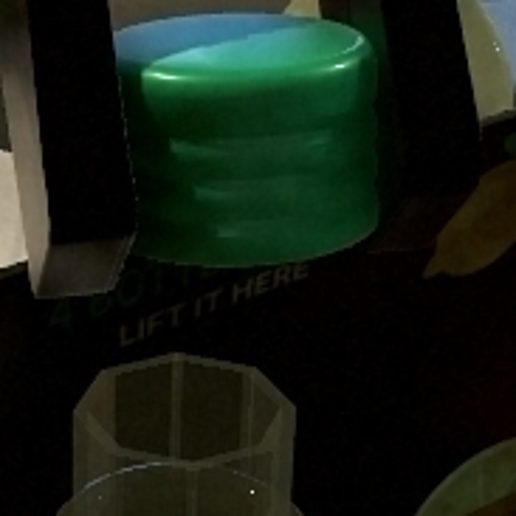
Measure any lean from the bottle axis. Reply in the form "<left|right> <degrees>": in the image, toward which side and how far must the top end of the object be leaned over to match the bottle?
right 4
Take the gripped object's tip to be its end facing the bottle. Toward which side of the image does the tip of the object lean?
Right
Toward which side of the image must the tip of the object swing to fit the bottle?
Left
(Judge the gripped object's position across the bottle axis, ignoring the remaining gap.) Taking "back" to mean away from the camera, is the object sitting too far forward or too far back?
too far back
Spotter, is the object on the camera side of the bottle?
No
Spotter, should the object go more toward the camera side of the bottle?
Yes
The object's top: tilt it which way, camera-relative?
Toward the camera.
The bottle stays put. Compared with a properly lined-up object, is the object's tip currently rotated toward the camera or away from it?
The tip is rotated 11° toward the camera.
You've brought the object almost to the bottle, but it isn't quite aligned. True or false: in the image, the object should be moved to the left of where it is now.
True
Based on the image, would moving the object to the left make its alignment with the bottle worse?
No
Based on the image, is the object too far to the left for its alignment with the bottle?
No
